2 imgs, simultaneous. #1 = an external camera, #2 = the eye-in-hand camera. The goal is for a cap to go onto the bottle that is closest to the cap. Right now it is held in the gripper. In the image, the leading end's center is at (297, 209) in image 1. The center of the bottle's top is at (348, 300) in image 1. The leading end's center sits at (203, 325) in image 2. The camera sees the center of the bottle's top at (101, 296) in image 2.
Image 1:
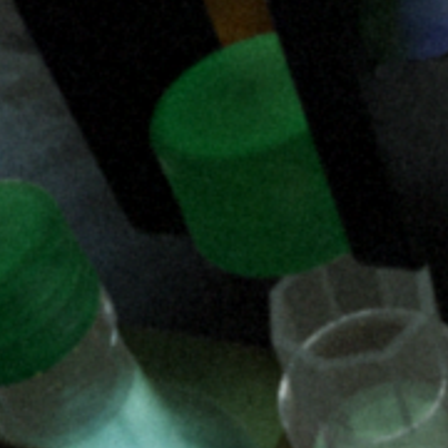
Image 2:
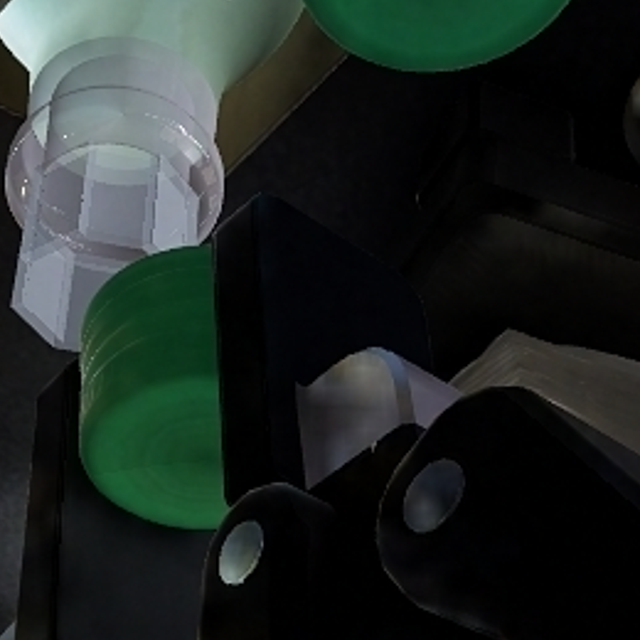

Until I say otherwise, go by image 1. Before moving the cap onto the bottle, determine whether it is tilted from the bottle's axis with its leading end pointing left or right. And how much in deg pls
Right, 2.0°

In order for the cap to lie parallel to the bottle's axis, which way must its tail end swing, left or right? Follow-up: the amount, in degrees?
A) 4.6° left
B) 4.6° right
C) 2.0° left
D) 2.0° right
D

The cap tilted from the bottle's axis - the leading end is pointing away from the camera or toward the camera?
Toward

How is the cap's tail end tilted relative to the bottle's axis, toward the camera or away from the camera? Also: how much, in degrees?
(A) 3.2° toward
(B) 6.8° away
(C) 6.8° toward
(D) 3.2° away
D

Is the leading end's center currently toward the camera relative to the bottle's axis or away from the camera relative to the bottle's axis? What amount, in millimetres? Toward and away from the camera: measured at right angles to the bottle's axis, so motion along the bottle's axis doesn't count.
Away, 11.2 mm

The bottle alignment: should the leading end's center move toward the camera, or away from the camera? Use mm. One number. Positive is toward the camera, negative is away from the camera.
+11.2
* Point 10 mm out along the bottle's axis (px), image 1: (330, 240)
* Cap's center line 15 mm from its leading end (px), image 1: (259, 112)
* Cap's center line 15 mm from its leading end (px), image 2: (206, 434)
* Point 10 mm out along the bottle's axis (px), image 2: (93, 365)
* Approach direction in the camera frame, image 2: [0.07, -0.75, 0.65]
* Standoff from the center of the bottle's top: 5.8 mm
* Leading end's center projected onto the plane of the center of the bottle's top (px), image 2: (205, 286)
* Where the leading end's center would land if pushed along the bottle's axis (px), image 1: (308, 242)

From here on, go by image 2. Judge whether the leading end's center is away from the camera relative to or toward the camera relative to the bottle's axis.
Toward

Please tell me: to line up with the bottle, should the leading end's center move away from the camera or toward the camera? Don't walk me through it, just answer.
Away
